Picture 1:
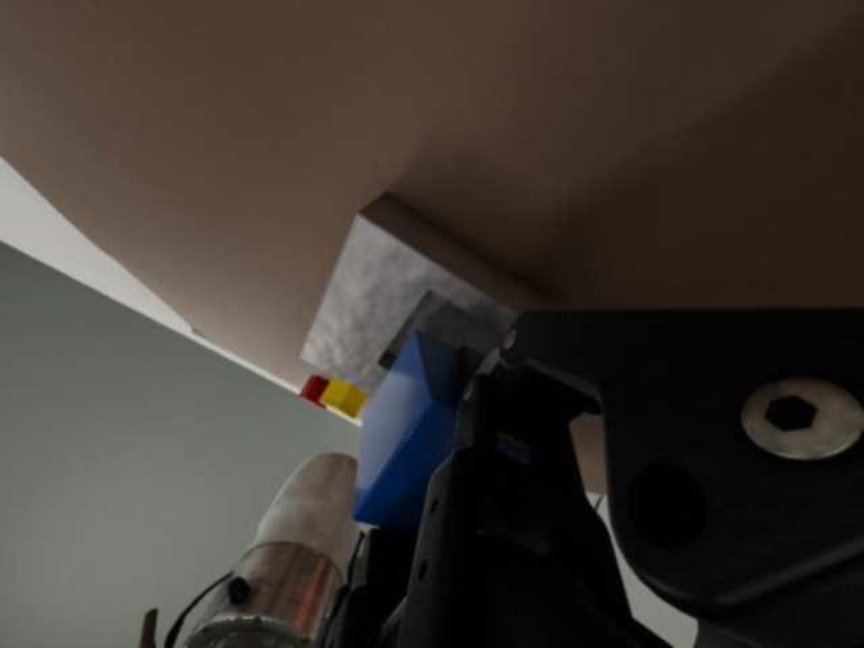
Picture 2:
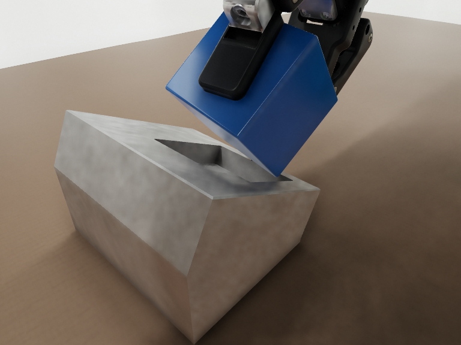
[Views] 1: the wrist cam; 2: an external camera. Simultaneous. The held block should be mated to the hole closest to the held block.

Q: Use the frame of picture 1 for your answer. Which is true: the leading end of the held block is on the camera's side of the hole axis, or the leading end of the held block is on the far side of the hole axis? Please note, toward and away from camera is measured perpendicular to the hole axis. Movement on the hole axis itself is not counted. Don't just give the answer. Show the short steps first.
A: Picture 1: leading end at [435, 393], hole at [448, 358]
Picture 2: leading end at [223, 135], hole at [226, 160]
Let g be the gap along the axis, d the offset away from picture 1's camera, and s the offset to the right in picture 1
s ≈ -2.7 mm
In picture 1 it looks 16.9 mm out along the axis: 0.67 g + 0.74 d + 0.01 s = 16.9
In picture 2 it looks 10.7 mm out along the axis: 0.98 g - 0.2 d - 0.04 s = 10.7
Solving: g = 13.1 mm, d = 11.0 mm
Final answer: far side
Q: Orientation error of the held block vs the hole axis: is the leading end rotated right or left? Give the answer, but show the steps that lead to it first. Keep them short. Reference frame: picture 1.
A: Leading end at [435, 393]
30 mm back along its center line: [448, 441]
If it were straight, that would be at [422, 454]
The difference has a component of 22.7 px right
At about 2.72 px/mm, that's 22.7 / 2.72 = 8.3 mm
Its tail end leans asin(8.3 / 30) = 16° that way, so its leading end points left
Final answer: left
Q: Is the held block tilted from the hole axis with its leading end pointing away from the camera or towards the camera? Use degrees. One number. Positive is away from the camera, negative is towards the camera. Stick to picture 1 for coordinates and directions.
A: 16
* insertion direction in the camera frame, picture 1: [0.18, -0.57, 0.80]
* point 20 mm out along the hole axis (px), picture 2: [238, 122]
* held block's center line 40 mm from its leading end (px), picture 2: [275, 67]
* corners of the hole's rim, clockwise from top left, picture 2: [152, 138], [220, 145], [294, 180], [233, 182]
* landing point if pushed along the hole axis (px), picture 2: [214, 161]
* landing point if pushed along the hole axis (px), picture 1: [439, 373]
